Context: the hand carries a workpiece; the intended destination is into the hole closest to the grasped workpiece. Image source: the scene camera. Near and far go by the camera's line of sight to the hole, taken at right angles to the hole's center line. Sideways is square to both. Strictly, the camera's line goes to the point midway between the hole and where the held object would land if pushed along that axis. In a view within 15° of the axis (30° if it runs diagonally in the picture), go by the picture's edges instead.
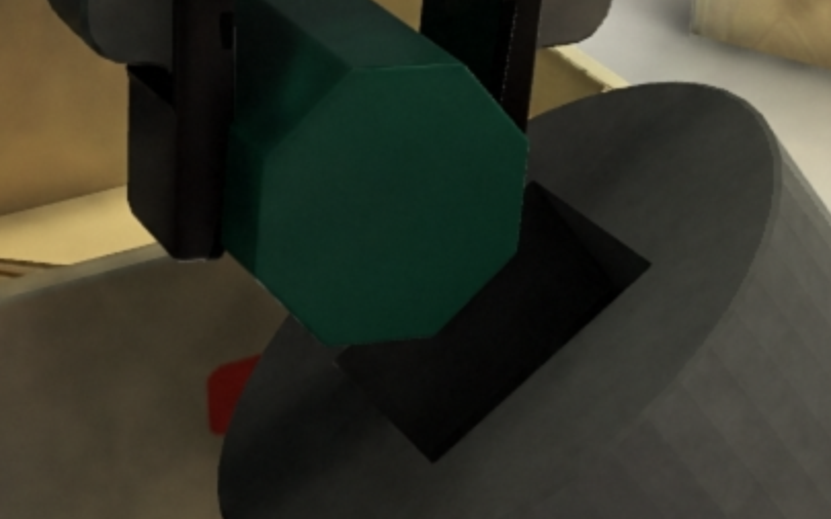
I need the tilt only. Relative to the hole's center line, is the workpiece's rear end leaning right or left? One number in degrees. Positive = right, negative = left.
-2.9
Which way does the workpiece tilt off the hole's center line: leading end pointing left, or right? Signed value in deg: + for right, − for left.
2.9
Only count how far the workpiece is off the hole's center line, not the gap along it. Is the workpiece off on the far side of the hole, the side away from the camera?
Yes
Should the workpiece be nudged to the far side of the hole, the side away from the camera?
No
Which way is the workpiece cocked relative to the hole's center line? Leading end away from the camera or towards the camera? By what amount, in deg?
away, 6.5°
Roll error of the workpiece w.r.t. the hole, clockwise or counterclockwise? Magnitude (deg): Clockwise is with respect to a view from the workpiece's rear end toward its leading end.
counterclockwise, 0.5°
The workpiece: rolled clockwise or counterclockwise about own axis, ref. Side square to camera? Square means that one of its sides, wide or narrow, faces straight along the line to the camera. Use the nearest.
counterclockwise
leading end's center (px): (414, 242)
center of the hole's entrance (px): (485, 314)
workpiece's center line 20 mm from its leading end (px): (327, 148)
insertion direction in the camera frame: [0.56, 0.67, 0.49]
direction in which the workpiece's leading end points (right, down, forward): [0.56, 0.59, 0.59]
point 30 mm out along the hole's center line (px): (358, 159)
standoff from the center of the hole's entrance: 13 mm
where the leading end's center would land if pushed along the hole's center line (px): (469, 308)
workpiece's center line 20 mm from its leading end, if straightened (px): (328, 137)
